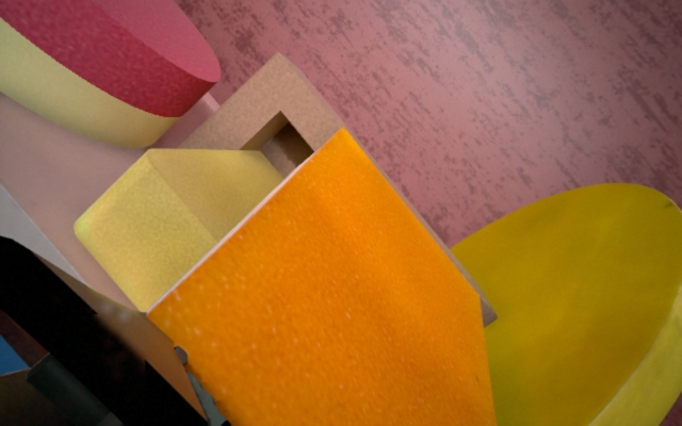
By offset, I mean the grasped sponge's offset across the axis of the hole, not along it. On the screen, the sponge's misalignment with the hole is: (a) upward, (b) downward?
(b) downward
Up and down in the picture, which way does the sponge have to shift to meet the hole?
Up
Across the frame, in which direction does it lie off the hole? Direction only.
right
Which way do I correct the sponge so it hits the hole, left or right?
left
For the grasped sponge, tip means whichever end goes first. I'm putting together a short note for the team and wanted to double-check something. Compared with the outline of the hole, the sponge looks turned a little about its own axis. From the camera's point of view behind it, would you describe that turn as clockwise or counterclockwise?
Clockwise
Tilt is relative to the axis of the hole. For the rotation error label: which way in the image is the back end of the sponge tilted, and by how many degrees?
Left, 6°
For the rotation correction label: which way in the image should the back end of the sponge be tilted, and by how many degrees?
Right, 6°
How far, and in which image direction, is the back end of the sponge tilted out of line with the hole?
6° to the left
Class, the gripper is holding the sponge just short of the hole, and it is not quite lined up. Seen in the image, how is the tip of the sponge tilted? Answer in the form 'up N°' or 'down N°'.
up 14°
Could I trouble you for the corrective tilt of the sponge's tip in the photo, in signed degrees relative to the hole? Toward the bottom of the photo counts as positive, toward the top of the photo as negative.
+14°
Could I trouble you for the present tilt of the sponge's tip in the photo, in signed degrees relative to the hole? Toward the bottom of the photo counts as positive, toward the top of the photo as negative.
-14°
